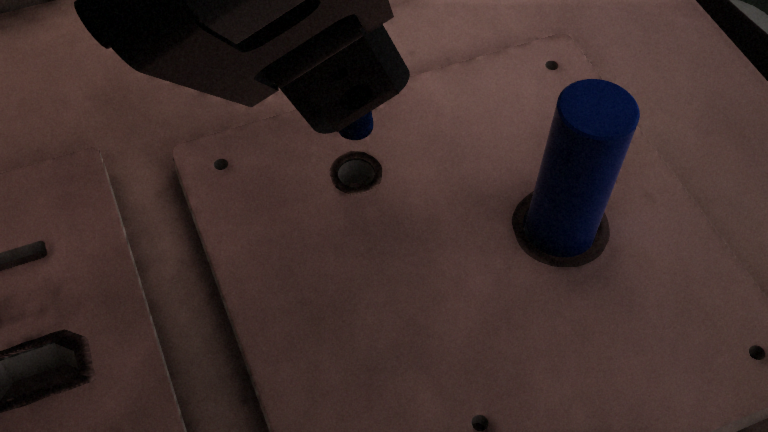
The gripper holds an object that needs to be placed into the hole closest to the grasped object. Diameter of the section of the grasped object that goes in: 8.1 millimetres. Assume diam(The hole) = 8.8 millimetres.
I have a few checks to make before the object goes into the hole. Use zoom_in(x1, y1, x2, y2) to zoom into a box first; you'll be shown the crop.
zoom_in(290, 90, 410, 210)
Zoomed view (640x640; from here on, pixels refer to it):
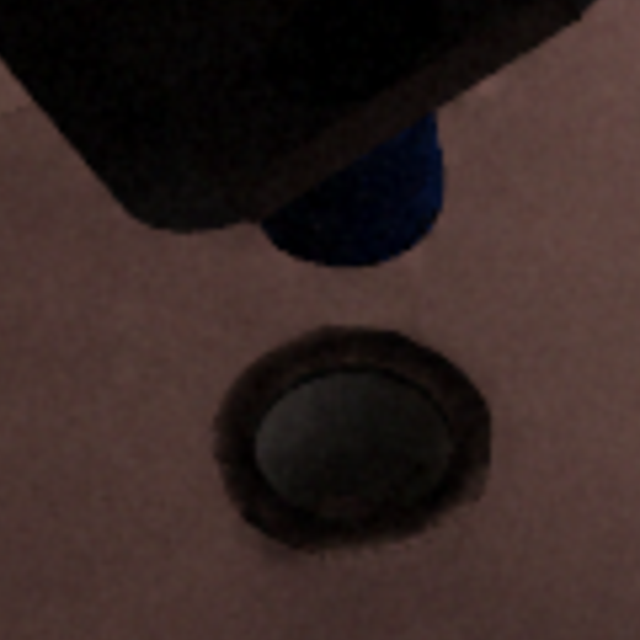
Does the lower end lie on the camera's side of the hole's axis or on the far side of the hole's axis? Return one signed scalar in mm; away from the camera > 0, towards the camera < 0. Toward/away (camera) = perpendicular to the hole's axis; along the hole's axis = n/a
0.4
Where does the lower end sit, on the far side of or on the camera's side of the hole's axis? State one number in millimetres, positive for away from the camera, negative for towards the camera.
0.4
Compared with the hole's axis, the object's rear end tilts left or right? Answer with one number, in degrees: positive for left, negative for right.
6.3
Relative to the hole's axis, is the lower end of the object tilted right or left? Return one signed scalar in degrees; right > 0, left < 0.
6.3
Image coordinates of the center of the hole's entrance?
(353, 440)
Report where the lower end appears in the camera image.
(350, 199)
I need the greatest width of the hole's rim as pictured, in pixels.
198
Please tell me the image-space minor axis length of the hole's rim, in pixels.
155
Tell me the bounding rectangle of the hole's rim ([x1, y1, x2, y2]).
[254, 364, 451, 518]
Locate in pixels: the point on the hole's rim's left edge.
(253, 440)
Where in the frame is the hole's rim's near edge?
(353, 520)
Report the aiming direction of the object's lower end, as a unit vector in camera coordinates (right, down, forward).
[0.09, 0.54, 0.84]
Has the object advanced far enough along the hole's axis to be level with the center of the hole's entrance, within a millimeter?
No
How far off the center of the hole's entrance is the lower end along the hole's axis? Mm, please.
15.9 mm
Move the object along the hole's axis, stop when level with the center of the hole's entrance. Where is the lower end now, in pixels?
(351, 433)
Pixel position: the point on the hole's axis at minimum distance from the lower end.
(352, 207)
